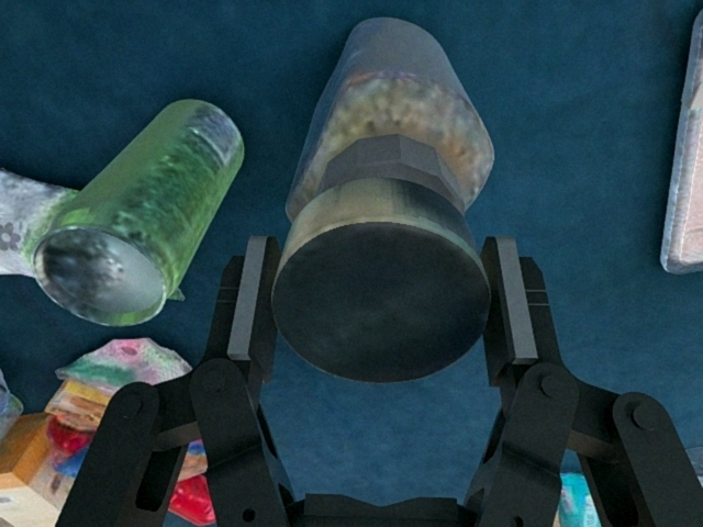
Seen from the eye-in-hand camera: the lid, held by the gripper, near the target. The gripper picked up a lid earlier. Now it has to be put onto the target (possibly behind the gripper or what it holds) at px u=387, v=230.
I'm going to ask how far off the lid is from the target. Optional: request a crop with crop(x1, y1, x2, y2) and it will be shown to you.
crop(250, 90, 530, 370)
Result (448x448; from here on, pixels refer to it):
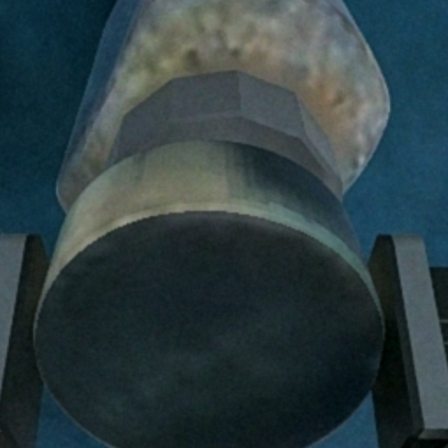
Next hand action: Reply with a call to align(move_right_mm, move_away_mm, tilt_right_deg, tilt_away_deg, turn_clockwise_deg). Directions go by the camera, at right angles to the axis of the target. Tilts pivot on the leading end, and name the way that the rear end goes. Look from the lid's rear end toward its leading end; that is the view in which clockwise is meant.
align(3.4, 0.4, 0, 1, 0)
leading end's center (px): (205, 276)
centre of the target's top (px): (219, 224)
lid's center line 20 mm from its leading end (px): (206, 342)
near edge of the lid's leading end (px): (199, 138)
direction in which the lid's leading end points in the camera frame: [0.04, -0.59, 0.80]
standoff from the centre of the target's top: 19.5 mm
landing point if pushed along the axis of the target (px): (204, 223)
